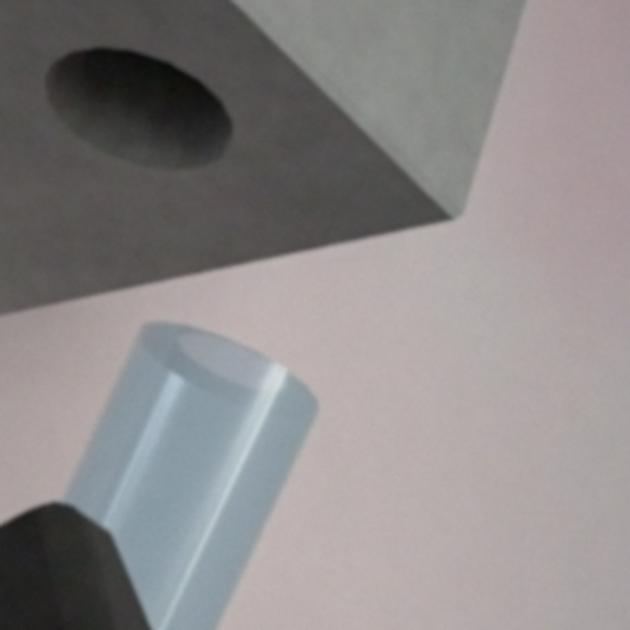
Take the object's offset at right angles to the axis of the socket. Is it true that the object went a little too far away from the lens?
No

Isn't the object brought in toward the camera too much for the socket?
Yes

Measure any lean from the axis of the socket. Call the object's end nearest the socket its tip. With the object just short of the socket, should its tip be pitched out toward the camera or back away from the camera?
Back away from the camera

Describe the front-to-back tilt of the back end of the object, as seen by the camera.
Leaning away from the camera

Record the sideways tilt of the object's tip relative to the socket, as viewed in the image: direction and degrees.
Right, 6°

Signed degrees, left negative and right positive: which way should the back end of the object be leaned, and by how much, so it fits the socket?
+6°

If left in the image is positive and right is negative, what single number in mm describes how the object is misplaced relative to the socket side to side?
-8.9 mm
